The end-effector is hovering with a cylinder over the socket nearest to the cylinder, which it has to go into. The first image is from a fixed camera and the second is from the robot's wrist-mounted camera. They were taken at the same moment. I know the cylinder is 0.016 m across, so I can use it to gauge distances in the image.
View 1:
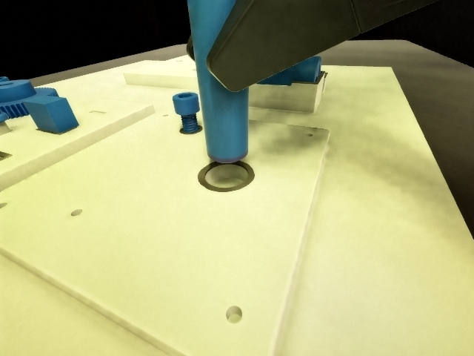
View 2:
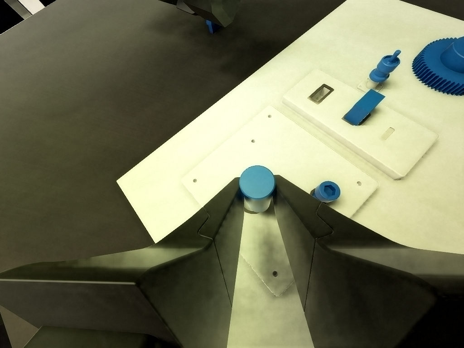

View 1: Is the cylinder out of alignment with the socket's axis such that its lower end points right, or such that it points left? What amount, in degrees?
1° left
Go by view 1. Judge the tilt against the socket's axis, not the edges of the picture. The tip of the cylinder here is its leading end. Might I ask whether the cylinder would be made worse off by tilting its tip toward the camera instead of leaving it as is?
No
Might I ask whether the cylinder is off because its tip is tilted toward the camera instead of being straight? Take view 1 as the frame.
No
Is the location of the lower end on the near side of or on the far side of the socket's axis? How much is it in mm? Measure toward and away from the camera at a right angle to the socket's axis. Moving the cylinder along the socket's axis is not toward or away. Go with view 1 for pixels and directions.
4.7 mm to the far side
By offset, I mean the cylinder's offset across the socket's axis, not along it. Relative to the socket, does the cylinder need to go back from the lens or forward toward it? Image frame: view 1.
Forward toward the lens, 4.7 mm.
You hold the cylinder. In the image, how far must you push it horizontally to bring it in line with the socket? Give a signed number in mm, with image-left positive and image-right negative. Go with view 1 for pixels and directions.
+1.2 mm
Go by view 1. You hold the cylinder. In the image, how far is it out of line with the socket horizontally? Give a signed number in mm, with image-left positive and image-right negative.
-1.2 mm
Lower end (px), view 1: (227, 151)
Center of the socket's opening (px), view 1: (226, 174)
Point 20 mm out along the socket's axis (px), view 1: (222, 125)
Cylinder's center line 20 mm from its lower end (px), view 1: (224, 101)
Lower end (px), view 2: (258, 201)
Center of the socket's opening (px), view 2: (252, 199)
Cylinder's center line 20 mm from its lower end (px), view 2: (258, 195)
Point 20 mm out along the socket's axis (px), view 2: (252, 194)
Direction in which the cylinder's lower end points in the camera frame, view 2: [0.17, 0.34, 0.93]
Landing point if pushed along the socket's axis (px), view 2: (258, 203)
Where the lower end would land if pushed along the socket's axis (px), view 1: (228, 167)
